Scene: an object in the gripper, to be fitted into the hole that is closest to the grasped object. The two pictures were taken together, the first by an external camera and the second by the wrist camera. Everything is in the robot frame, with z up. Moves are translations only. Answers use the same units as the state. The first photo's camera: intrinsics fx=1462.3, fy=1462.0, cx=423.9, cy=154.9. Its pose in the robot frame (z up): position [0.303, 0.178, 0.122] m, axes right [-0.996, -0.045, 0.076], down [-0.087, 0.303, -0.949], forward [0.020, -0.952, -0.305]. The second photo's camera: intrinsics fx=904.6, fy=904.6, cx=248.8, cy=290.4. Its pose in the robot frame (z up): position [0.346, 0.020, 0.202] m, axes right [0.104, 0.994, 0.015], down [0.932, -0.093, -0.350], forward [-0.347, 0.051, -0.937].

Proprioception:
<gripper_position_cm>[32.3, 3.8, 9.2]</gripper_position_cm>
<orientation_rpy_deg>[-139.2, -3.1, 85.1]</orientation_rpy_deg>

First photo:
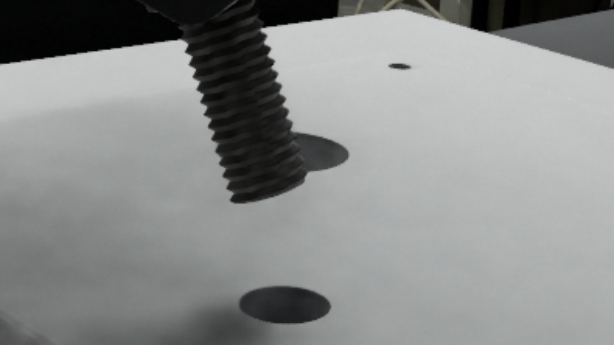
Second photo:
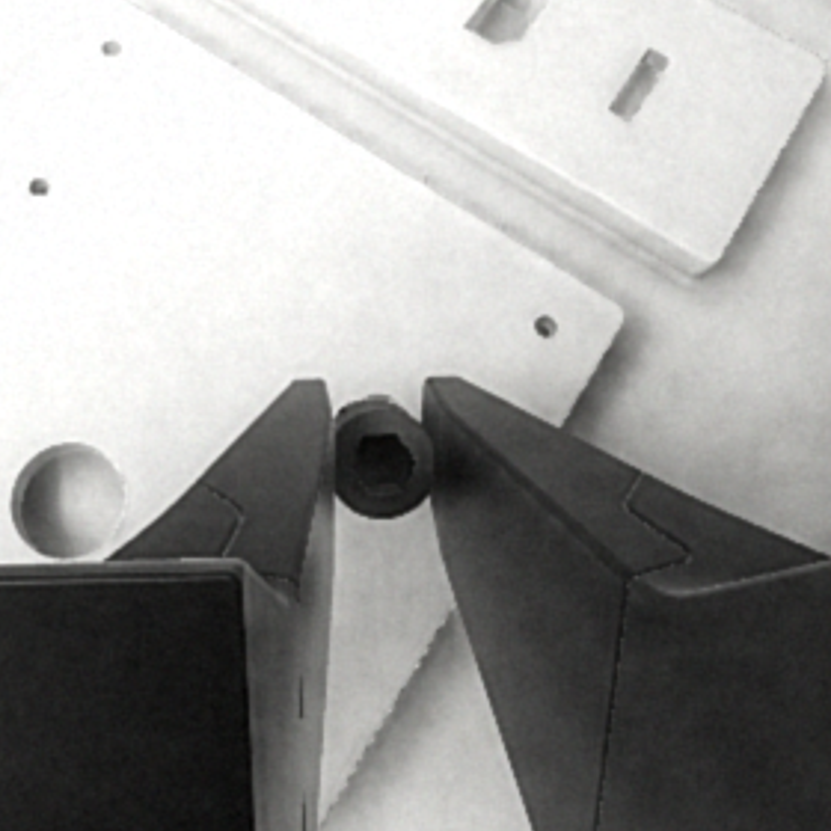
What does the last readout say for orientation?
[-139.2, -3.1, 85.1]
